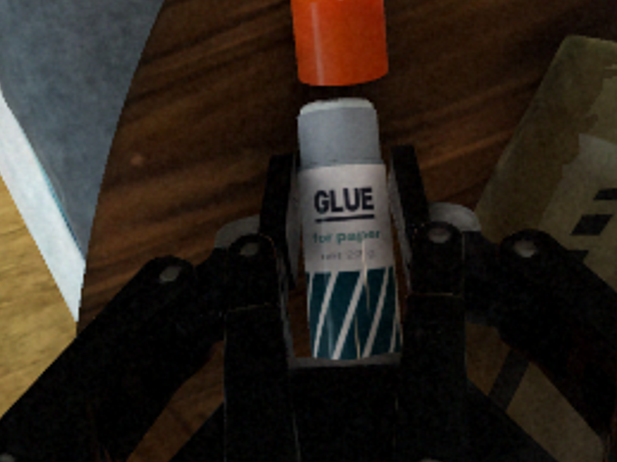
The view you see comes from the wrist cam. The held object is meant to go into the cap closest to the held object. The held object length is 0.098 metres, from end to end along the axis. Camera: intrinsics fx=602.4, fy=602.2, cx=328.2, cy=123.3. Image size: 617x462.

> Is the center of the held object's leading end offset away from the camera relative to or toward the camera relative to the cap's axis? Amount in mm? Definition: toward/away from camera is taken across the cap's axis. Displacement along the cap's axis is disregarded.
Unclear from this view: somewhere between 4.0 mm toward and 9.0 mm away. A closer look or another angle would help.
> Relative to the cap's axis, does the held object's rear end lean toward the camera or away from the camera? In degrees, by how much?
Toward, 26°
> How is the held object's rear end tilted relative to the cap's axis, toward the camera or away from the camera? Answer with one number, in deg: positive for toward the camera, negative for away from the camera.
26
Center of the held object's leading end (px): [336, 104]
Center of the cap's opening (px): [343, 74]
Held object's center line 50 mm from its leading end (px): [350, 270]
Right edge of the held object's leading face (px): [372, 101]
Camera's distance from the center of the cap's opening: 18.4 cm
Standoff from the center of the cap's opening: 9.2 mm
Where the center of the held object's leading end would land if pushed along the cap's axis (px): [333, 75]
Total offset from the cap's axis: 3.2 mm
